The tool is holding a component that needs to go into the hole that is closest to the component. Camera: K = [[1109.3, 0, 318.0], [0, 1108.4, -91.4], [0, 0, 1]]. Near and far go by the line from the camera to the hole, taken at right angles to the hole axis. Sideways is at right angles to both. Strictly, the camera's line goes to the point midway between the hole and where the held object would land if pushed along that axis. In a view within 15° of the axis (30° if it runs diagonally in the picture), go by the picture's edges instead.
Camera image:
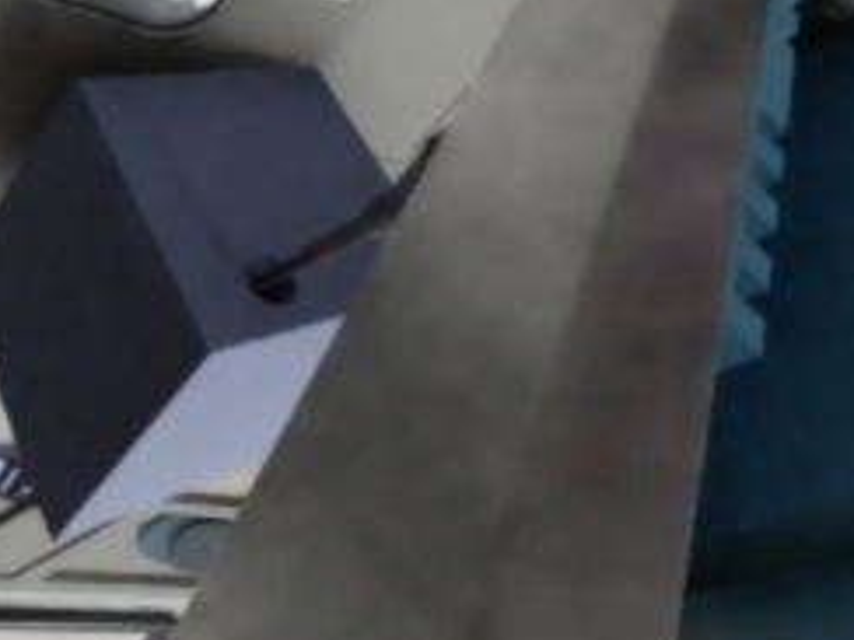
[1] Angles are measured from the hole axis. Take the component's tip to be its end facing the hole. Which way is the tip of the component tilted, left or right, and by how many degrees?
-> Left, 11 degrees

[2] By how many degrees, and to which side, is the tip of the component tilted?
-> 11° to the left

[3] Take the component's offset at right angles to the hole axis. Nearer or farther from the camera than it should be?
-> nearer

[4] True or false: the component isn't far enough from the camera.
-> True

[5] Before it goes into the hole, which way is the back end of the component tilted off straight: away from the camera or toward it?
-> The back end is tilted 17° toward the camera.

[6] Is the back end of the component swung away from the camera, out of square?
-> No
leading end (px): (251,287)
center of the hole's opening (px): (269,278)
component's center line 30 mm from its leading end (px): (372,220)
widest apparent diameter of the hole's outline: 63 px
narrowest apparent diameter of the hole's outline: 43 px
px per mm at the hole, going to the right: 7.4

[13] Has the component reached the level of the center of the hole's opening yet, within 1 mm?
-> yes
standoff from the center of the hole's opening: 0 mm
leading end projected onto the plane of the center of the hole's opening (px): (250,288)
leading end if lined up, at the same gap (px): (270,276)
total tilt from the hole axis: 20°
